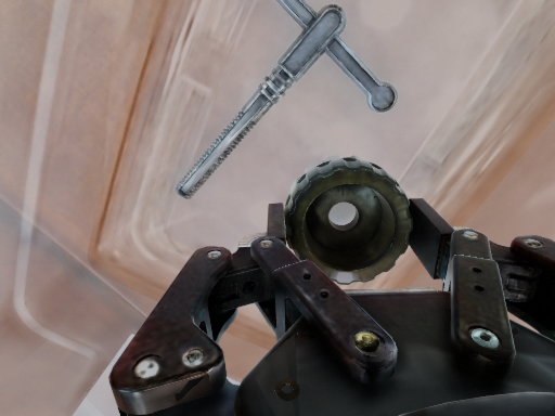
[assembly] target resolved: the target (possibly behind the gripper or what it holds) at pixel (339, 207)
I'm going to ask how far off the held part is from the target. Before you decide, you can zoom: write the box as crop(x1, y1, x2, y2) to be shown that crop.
crop(230, 100, 420, 290)
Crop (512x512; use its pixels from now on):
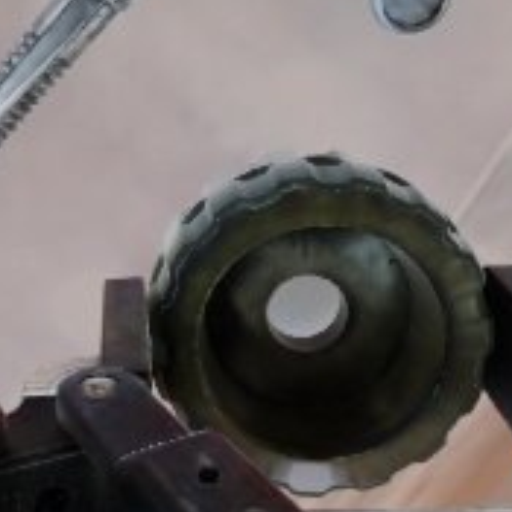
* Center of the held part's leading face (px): (301, 299)
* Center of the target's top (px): (296, 288)
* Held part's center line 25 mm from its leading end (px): (317, 338)
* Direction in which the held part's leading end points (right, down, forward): [0.07, -0.26, 0.96]
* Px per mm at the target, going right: 4.9
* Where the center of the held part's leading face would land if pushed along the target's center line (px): (297, 287)
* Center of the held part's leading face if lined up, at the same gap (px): (300, 300)
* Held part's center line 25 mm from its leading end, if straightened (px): (318, 355)
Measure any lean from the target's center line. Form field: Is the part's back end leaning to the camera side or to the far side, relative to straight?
The back end leans 7° to the camera side.
